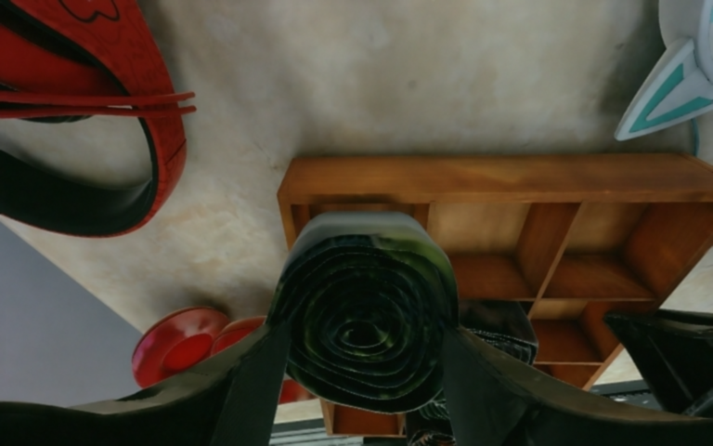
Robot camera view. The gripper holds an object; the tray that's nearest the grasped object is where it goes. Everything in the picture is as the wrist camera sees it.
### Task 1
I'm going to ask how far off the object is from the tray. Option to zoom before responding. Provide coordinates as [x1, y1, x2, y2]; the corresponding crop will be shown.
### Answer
[220, 126, 540, 446]
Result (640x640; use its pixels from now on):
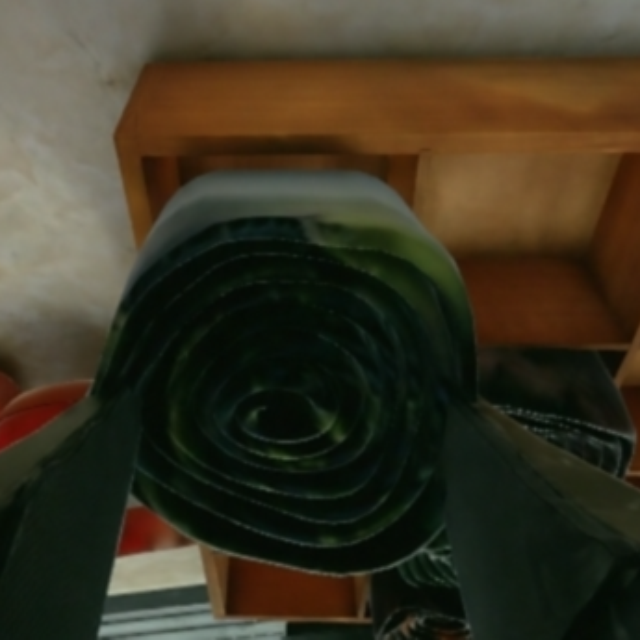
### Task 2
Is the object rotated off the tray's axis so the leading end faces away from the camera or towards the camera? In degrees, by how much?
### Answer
away, 22°
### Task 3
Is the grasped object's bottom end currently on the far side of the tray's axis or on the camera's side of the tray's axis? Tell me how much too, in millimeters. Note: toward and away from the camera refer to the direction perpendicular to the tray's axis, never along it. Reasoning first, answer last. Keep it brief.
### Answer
Leading end at (285, 294), tray at (281, 259)
Gap along the axis ≈ 16.4 mm
Pushed straight in, it lands at (286, 257)
Its miss has a component of 1.9 px towards the camera
Scale that way ≈ 2.27 px/mm
Offset = 1.9 / 2.27 = 0.8 mm
Answer: camera's side, 0.8 mm
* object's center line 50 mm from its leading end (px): (282, 385)
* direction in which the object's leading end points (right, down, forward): [0.03, -0.26, 0.97]
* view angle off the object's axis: 24°
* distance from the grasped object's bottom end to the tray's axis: 1.8 mm
